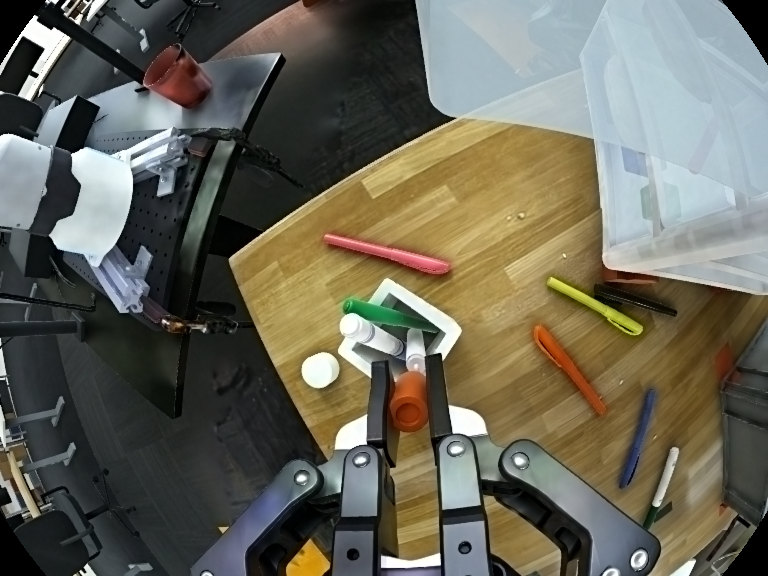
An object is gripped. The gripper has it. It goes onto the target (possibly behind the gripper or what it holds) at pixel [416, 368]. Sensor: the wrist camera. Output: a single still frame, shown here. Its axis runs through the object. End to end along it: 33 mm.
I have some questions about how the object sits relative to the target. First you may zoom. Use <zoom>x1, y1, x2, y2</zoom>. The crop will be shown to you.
<zoom>360, 330, 460, 430</zoom>
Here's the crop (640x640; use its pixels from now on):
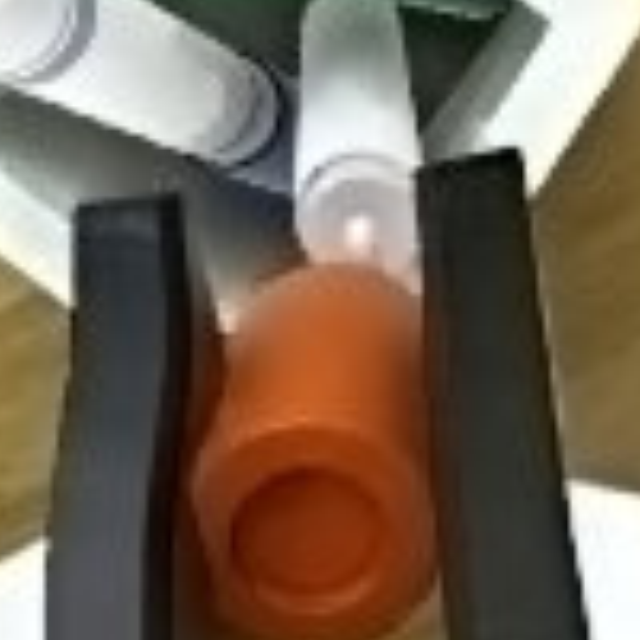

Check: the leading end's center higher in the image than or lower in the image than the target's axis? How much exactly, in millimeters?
Higher, 4.1 mm

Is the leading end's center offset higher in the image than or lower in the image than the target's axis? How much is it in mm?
Higher, 4.1 mm

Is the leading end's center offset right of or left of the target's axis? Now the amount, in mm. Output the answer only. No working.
Right, 2.0 mm

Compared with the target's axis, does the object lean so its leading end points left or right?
Left

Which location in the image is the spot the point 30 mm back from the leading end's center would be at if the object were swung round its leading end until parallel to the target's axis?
(294, 512)

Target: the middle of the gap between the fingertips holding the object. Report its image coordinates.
(311, 290)

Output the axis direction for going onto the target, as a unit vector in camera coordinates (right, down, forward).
[0.17, 0.05, 0.98]

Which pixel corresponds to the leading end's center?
(335, 368)

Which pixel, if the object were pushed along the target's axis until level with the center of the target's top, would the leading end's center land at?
(380, 207)

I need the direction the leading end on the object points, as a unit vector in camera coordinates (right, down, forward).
[0.13, 0.03, 0.99]

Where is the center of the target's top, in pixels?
(360, 246)

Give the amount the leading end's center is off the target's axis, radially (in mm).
4.6 mm
